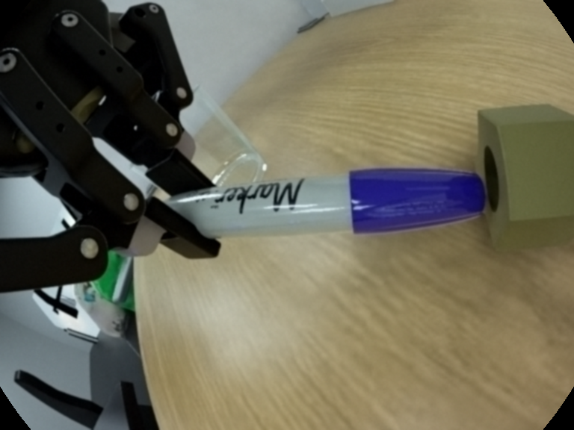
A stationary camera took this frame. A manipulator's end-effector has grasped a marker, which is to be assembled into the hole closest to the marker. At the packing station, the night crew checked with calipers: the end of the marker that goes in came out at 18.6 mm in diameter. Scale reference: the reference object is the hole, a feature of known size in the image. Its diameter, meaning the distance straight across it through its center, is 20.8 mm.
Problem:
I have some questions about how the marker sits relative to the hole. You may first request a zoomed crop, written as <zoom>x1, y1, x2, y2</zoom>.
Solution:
<zoom>284, 60, 574, 350</zoom>
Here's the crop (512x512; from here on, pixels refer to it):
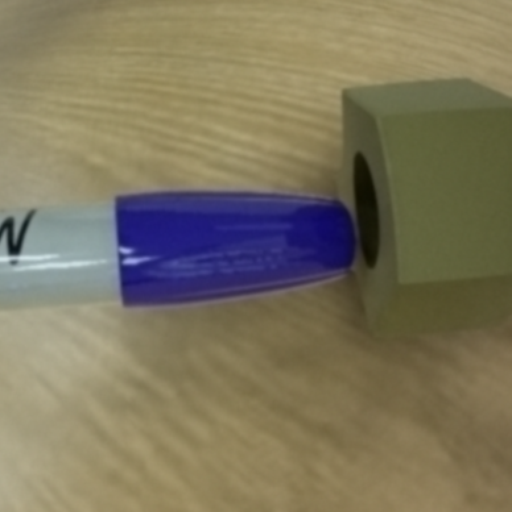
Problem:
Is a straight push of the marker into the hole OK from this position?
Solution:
No. Swing the marker's rear end 21° away from the camera, pivoting on its leading end. Move the marker 4.6 mm up in the image and 7.2 mm towards the camera. Then slide it straight in.
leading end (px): (337, 238)
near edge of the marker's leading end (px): (356, 238)
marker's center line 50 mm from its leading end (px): (90, 254)
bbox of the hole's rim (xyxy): [353, 150, 379, 269]
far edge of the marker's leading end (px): (320, 238)
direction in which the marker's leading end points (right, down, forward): [0.95, -0.06, -0.30]
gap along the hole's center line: 5.2 mm
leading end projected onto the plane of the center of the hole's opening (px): (361, 236)
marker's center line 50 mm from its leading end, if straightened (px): (112, 258)
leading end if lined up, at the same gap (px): (339, 212)
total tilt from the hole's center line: 21°
